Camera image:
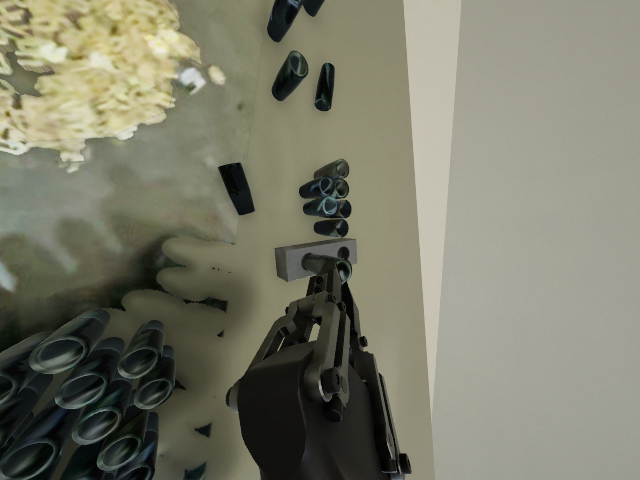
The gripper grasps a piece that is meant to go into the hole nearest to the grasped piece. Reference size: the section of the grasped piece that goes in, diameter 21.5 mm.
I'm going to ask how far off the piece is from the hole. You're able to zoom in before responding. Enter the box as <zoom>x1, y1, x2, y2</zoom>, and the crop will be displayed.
<zoom>250, 190, 370, 310</zoom>
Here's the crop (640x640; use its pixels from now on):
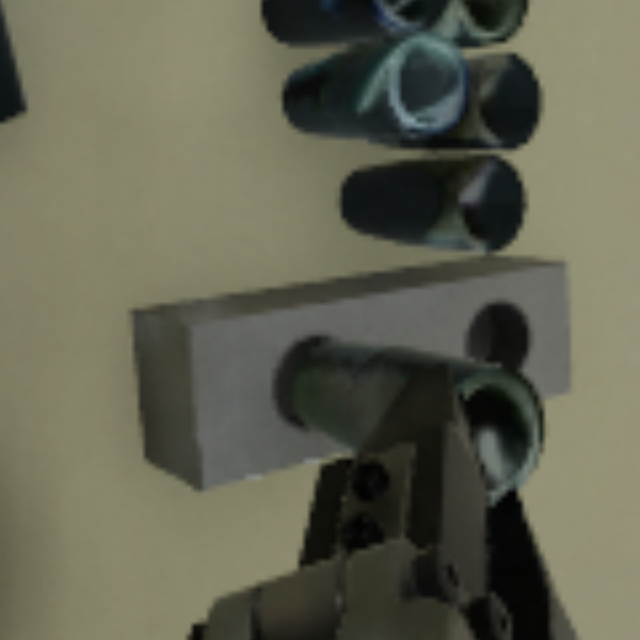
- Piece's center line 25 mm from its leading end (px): x=399, y=407
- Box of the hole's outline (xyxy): [275, 336, 355, 429]
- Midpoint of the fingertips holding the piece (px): x=459, y=414
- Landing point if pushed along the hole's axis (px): x=268, y=367
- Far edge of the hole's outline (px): x=352, y=393
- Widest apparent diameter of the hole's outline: 94 px
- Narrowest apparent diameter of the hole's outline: 78 px
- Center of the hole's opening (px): x=316, y=383
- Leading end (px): x=329, y=386
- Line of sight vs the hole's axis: 33°
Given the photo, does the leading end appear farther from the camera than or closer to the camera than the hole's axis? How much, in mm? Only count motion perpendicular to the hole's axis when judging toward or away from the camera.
13.8 mm closer
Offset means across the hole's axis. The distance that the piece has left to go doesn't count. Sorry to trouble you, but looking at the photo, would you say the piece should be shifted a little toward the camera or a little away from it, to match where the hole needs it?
away
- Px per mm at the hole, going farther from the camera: 3.5
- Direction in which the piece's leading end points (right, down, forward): [-0.56, -0.06, 0.83]
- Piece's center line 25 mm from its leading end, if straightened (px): x=400, y=407
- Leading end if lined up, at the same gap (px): x=380, y=402
